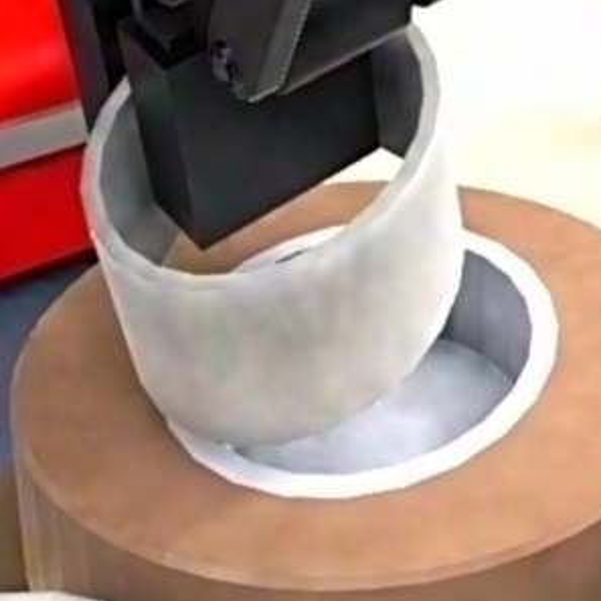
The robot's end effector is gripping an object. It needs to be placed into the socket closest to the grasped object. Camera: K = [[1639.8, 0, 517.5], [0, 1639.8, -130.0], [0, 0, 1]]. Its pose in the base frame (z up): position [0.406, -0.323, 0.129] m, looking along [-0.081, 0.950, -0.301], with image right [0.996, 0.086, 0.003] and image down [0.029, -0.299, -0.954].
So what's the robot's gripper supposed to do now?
Tilt the object's back end 7 degrees right and 16 degrees farther from the camera, pivoting on its leading end. Move the object 5 mm right and 3 mm closer to the camera. Then guide it straight in.
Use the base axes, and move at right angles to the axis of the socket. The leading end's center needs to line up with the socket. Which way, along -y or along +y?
-y
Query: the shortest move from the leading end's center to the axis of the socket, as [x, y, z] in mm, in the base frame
[5.5, -1.4, 0.0]
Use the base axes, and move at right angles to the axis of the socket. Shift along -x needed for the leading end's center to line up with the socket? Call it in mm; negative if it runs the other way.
-6
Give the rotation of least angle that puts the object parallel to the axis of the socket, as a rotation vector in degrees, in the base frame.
[-17, 4, 0]
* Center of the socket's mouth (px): [363, 340]
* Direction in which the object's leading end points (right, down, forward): [0.08, 0.82, 0.56]
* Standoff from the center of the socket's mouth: 5 mm
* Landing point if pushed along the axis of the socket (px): [302, 327]
